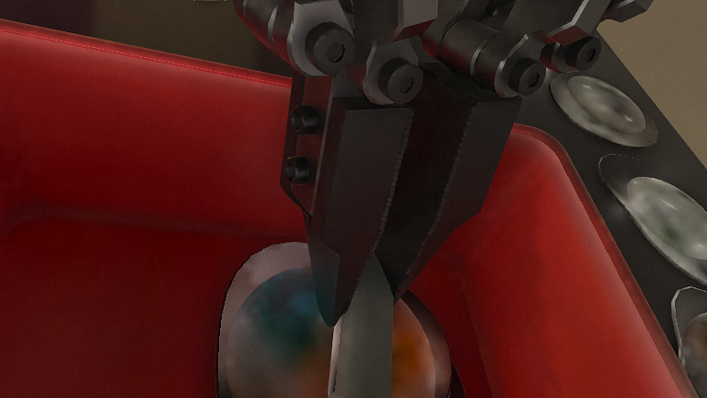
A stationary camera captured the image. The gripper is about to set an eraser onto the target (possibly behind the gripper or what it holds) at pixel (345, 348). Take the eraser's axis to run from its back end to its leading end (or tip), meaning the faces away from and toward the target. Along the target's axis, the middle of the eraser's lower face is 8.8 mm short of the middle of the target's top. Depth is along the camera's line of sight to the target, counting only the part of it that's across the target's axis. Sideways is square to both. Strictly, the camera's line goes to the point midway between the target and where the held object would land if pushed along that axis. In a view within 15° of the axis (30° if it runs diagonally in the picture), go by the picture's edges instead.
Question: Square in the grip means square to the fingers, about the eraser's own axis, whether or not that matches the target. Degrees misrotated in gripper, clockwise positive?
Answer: +27°
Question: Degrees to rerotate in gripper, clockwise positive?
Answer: -27°
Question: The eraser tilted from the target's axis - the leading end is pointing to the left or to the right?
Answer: left
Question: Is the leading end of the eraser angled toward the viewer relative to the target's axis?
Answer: no
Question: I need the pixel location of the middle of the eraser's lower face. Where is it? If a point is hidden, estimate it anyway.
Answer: (356, 333)
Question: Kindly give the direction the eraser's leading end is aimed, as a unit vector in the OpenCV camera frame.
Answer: [-0.35, 0.53, 0.77]
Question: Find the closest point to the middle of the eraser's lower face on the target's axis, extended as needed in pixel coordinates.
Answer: (356, 332)
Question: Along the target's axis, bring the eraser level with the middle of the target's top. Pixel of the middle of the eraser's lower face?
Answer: (345, 349)
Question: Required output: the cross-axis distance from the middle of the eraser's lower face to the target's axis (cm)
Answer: 0.0
